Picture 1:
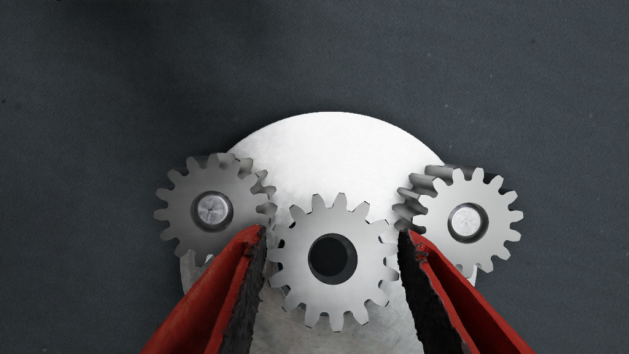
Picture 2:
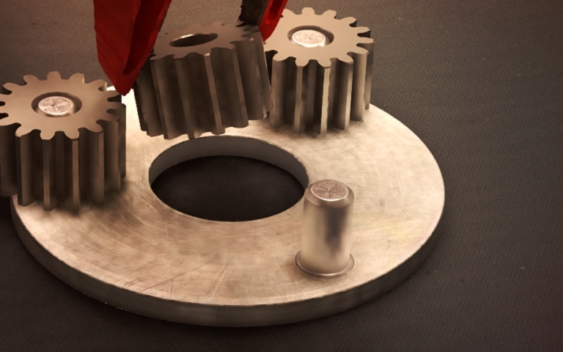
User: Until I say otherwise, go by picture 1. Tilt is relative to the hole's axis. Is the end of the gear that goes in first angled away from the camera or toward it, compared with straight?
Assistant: away
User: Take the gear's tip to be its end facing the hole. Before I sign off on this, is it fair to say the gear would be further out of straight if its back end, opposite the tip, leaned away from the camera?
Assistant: No
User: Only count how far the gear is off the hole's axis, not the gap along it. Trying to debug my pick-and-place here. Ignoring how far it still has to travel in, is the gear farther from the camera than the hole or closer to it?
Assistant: Closer
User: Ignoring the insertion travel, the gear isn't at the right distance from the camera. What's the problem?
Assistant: It's too close to the camera.
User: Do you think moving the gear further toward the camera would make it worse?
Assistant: Yes
